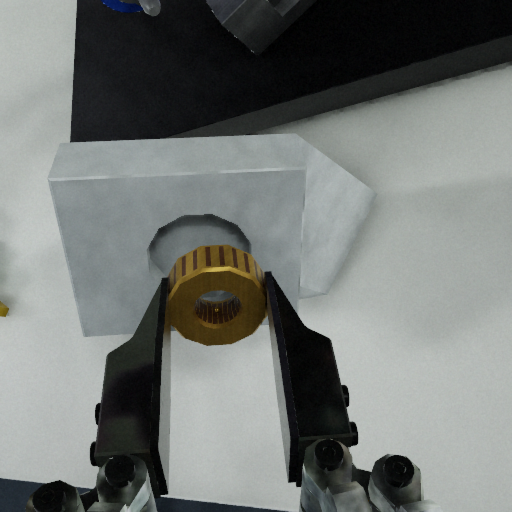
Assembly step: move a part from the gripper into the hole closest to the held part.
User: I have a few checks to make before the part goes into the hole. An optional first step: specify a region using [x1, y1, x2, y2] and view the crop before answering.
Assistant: [60, 120, 310, 370]
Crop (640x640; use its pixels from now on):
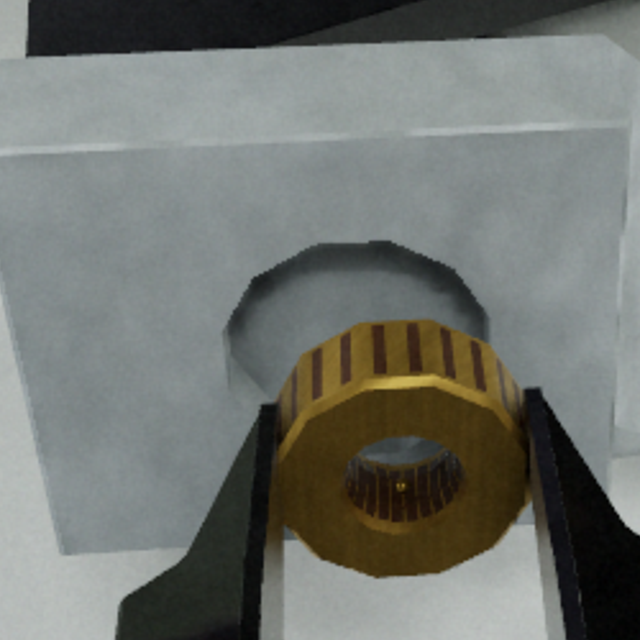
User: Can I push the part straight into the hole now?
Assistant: Not yet. Shift the part 4.4 mm to the left and 4.6 mm further from the camera. Then push it straight in.
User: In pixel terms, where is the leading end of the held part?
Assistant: (399, 418)
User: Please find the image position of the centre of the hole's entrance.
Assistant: (358, 354)
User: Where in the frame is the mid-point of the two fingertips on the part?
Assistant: (401, 397)
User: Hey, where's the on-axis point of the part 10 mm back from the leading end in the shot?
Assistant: (403, 474)
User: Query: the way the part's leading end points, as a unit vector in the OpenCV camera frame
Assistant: [-0.09, -0.57, 0.81]
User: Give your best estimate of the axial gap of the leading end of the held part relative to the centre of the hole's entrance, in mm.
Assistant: 18.9 mm
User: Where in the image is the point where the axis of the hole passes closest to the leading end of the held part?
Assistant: (362, 451)
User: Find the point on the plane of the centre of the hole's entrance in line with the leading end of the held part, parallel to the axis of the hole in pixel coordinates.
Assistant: (392, 322)
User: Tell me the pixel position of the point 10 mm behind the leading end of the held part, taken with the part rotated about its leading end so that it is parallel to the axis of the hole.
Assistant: (403, 475)
